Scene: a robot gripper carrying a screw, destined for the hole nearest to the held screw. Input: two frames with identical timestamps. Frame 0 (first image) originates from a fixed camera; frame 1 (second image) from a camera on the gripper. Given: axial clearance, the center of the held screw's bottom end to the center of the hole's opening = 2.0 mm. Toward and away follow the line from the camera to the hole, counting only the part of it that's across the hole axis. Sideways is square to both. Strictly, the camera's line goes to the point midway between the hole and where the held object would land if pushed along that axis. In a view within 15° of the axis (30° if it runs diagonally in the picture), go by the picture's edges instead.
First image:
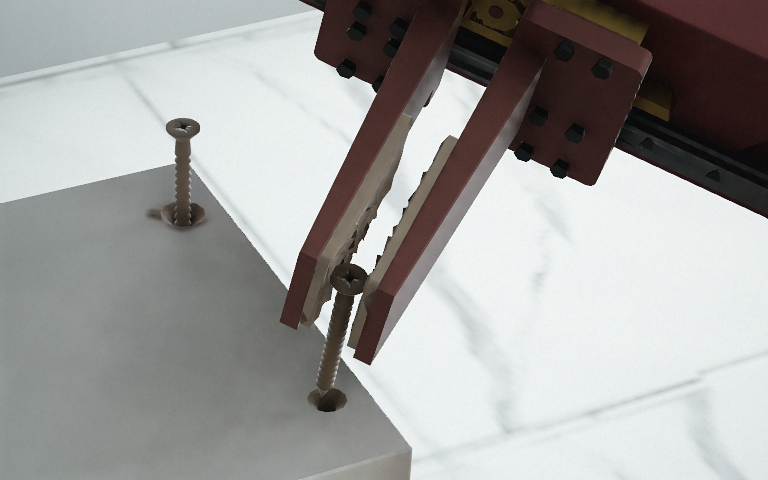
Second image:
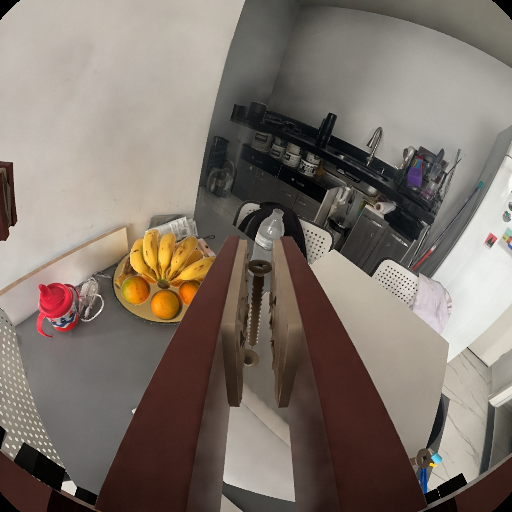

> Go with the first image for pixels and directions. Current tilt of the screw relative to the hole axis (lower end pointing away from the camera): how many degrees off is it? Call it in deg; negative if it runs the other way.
14.4
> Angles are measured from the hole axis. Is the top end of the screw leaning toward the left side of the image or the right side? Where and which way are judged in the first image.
Right side
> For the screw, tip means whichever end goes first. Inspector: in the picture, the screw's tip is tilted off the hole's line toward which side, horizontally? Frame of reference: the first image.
Left
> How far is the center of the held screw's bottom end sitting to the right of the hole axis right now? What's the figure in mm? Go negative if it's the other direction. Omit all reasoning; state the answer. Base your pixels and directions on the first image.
-1
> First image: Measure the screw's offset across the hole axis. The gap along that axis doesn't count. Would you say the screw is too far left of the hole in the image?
Yes
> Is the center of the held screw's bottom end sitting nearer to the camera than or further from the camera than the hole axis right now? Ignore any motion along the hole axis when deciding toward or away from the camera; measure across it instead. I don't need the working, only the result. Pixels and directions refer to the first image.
nearer
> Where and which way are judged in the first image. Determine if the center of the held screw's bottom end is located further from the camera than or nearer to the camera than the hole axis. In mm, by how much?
2 mm nearer
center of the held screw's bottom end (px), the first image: (321, 398)
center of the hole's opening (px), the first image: (327, 399)
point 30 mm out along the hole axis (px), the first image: (333, 273)
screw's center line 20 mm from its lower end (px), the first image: (336, 334)
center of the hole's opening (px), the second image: (249, 358)
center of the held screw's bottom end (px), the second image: (251, 350)
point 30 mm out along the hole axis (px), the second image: (275, 311)
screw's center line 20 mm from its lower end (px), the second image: (255, 310)
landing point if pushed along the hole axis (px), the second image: (250, 352)
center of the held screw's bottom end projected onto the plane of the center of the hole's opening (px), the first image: (320, 406)
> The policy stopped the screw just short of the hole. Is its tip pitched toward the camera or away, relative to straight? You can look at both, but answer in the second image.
Its tip is pitched toward the camera.
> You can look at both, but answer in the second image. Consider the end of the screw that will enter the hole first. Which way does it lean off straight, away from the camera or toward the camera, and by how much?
Toward the camera, 6.3°
